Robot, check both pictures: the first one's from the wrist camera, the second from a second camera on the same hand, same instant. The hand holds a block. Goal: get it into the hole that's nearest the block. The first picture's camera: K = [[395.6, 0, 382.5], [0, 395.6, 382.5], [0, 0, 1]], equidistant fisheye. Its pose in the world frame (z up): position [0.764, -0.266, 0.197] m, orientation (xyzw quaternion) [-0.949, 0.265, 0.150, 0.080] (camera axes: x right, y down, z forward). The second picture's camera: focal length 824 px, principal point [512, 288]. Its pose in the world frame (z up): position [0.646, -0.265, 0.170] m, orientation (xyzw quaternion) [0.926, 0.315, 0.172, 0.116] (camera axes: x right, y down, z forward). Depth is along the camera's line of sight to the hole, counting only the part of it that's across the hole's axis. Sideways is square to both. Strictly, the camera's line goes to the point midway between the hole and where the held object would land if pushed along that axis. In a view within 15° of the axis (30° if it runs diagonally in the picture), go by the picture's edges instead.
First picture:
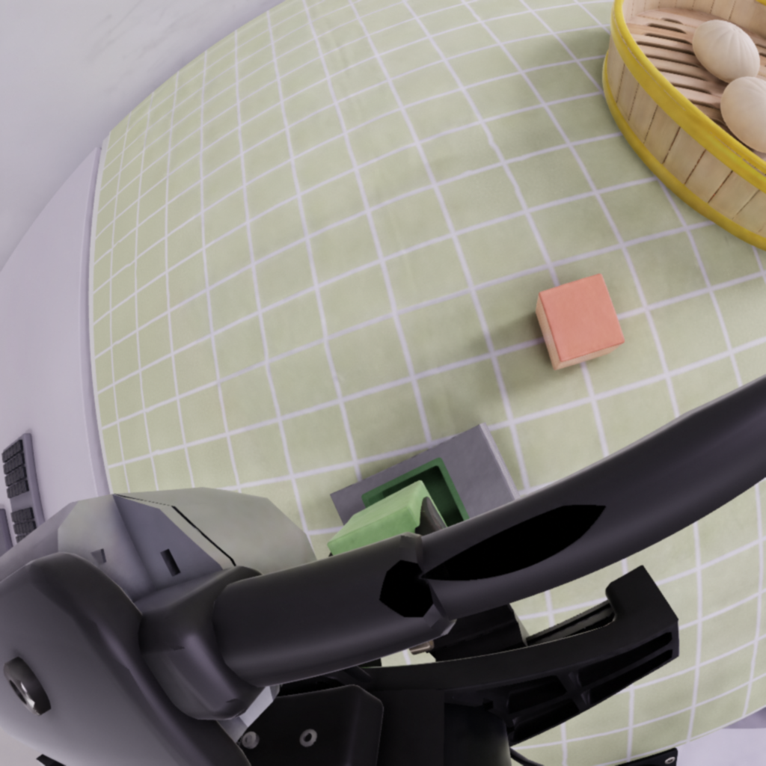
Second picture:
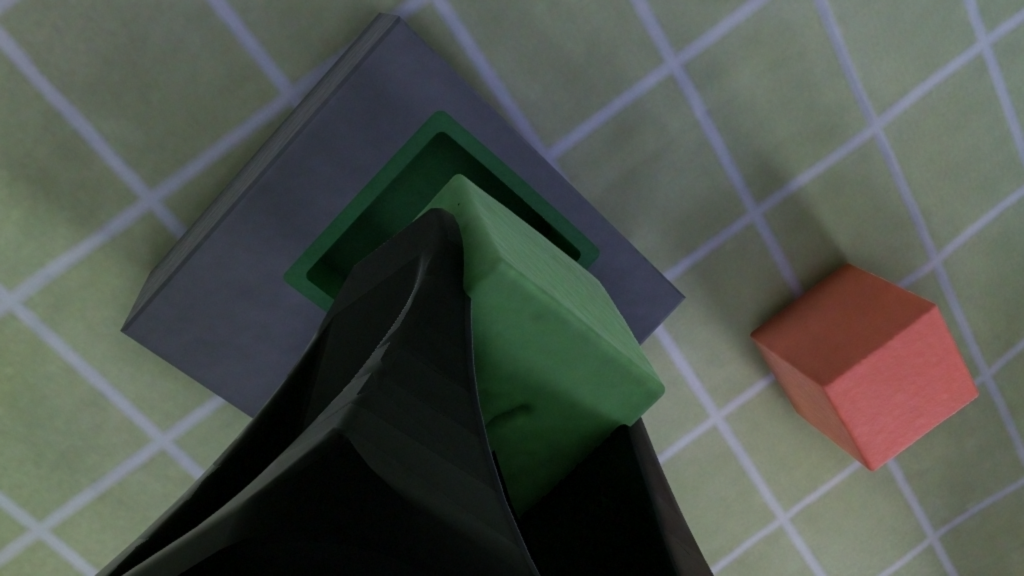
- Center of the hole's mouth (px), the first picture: [417, 518]
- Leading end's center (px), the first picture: [404, 531]
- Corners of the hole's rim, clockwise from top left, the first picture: [365, 496], [437, 464], [472, 539], [398, 566]
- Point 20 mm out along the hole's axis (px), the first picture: [406, 529]
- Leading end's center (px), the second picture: [468, 300]
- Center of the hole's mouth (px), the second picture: [448, 264]
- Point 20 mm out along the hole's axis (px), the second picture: [468, 298]
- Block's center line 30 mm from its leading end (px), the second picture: [505, 392]
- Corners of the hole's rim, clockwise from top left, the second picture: [442, 122], [583, 254], [454, 392], [303, 276]
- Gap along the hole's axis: 22 mm
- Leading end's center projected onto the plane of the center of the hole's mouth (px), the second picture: [447, 263]
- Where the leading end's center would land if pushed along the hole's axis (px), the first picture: [416, 518]
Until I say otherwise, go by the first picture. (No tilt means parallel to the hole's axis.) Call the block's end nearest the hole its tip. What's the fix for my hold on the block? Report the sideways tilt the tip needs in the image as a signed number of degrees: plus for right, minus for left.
6.0°
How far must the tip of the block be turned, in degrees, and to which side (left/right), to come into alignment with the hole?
6.0 degrees, right
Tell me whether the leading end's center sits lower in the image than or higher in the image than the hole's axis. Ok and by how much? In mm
0 mm
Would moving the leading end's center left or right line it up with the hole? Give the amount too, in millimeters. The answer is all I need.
0 mm
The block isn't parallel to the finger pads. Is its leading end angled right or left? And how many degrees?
Unclear from this view: probably between 20.0° left and 53.0° right. A closer look or another angle would help.
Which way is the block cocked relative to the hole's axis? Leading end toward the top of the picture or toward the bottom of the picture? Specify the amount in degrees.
Up, 3.3°
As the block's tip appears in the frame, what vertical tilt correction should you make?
Tip tilted down
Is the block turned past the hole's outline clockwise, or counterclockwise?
counterclockwise
